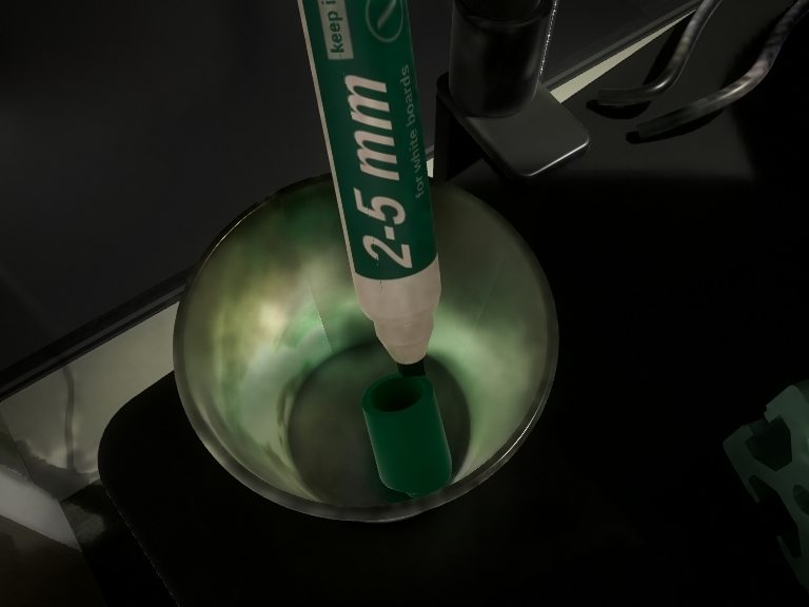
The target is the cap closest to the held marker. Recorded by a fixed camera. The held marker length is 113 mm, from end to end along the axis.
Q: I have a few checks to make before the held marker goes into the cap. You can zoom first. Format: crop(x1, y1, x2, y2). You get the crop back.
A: crop(310, 250, 560, 500)
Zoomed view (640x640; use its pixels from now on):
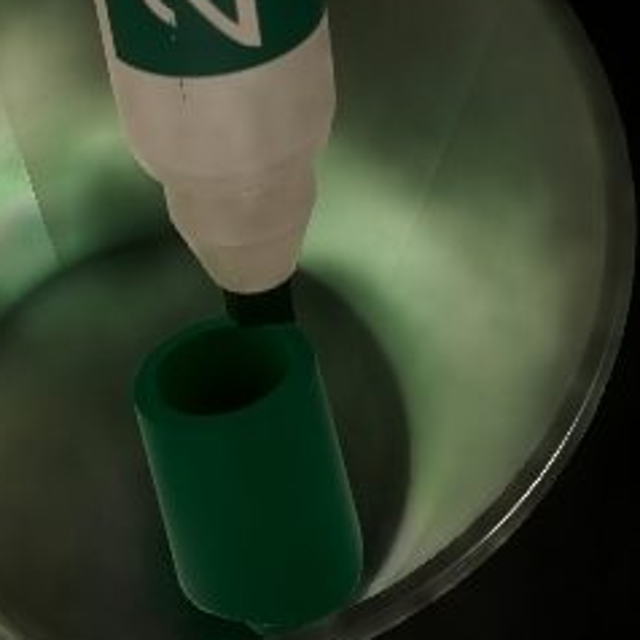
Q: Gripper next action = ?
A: Swing the held marker's back end 5 deg left and 6 deg farther from the camera, pivoting on its leading end. Move the held marker 4.9 mm left and 3.3 mm farther from the camera. Then push it straight in.
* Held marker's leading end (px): (269, 323)
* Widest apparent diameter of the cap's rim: 143 px
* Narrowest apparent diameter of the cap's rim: 85 px
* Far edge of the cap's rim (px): (212, 329)
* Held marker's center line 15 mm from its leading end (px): (247, 180)
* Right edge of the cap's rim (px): (291, 349)
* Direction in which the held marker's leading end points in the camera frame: [0.13, 0.81, 0.57]
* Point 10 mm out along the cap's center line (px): (196, 275)
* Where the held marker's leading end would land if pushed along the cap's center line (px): (283, 375)
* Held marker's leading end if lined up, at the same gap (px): (208, 317)
